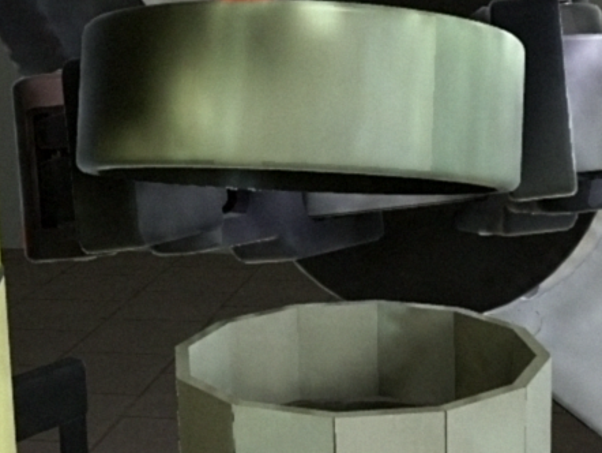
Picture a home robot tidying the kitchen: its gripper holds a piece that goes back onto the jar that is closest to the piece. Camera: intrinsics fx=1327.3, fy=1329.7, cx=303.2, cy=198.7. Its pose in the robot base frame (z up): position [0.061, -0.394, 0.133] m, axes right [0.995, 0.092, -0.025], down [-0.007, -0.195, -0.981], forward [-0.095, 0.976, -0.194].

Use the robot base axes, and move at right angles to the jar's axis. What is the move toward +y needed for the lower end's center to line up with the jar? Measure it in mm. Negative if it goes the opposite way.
0.3
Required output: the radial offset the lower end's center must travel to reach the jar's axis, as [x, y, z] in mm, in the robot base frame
[5.8, 0.3, 0.0]
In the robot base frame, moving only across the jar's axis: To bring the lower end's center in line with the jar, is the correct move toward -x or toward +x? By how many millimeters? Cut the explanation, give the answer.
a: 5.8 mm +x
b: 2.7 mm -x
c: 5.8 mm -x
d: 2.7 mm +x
a
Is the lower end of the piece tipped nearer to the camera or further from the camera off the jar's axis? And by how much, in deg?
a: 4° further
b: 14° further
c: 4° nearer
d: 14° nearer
d
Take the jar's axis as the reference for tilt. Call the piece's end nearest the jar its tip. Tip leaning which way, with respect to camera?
Toward the camera.
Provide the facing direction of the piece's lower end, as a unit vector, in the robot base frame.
[-0.05, -0.24, -0.97]
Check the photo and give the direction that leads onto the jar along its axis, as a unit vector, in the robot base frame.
[0.00, 0.00, -1.00]
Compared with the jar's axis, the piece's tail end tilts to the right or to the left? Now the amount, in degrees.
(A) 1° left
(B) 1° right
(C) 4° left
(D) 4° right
D
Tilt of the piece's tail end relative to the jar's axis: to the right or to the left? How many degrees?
4° right
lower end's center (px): (296, 182)
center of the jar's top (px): (357, 350)
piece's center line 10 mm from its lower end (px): (301, 82)
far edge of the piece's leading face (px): (298, 192)
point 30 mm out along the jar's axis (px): (352, 57)
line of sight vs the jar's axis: 72°
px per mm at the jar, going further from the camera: 3.0
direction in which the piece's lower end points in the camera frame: [-0.05, 1.00, -0.04]
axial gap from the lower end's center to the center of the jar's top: 17.6 mm
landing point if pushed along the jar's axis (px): (301, 351)
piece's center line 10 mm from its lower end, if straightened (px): (294, 82)
